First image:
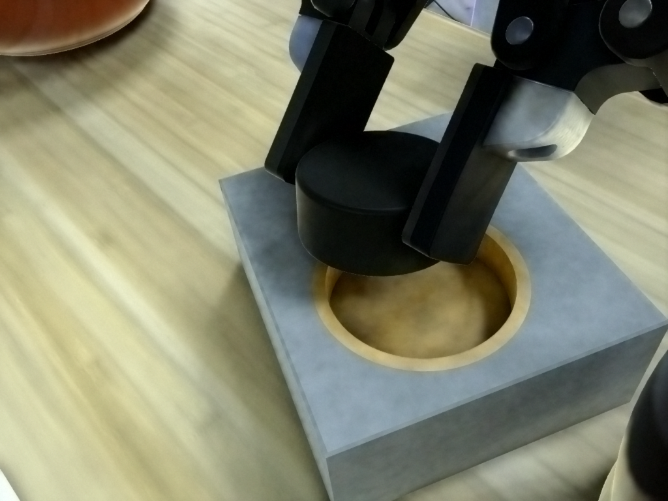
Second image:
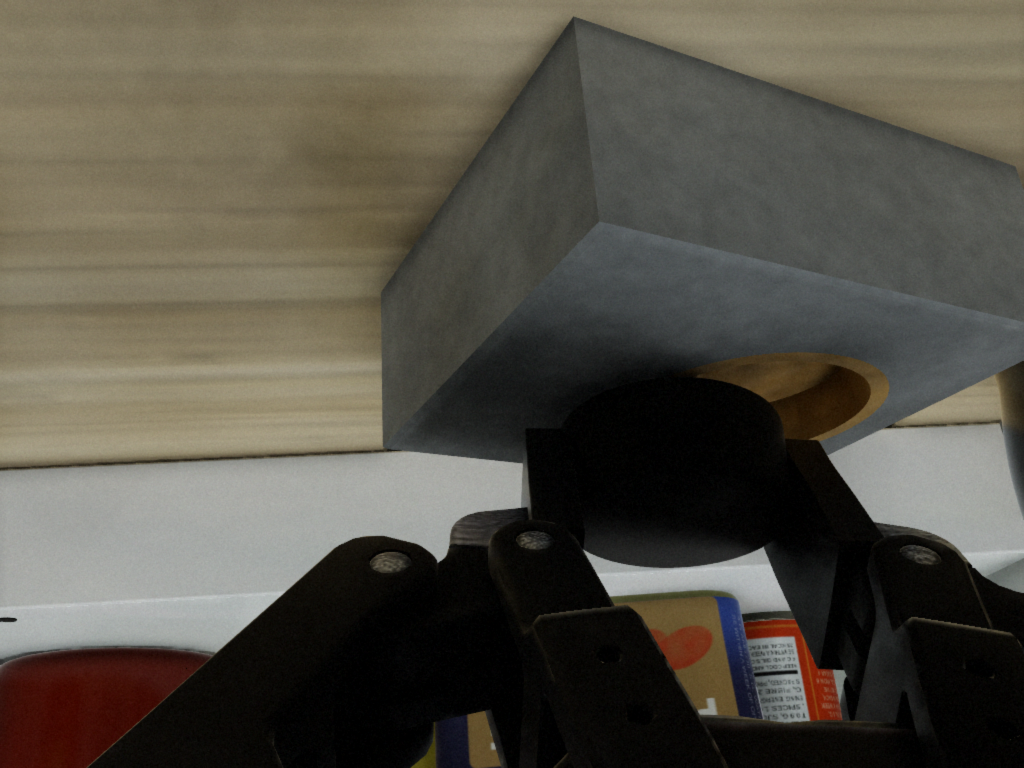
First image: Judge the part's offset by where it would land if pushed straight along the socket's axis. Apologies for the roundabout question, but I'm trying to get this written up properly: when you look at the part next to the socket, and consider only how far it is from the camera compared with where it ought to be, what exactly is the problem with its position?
It's too far from the camera
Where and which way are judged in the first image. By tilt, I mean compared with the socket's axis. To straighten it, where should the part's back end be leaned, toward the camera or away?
It should be leaned toward the camera.
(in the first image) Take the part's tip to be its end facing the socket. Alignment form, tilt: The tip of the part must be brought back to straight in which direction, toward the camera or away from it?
The tip must be brought back 10° away from the camera.
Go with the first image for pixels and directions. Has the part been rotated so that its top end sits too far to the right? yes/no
yes
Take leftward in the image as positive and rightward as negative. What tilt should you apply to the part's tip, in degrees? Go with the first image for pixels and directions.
-2°
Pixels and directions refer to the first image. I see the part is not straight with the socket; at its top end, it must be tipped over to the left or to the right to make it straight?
It must be tipped to the left.
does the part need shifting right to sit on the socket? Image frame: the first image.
yes
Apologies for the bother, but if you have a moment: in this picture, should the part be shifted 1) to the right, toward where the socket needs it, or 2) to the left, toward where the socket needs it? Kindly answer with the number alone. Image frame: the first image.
1
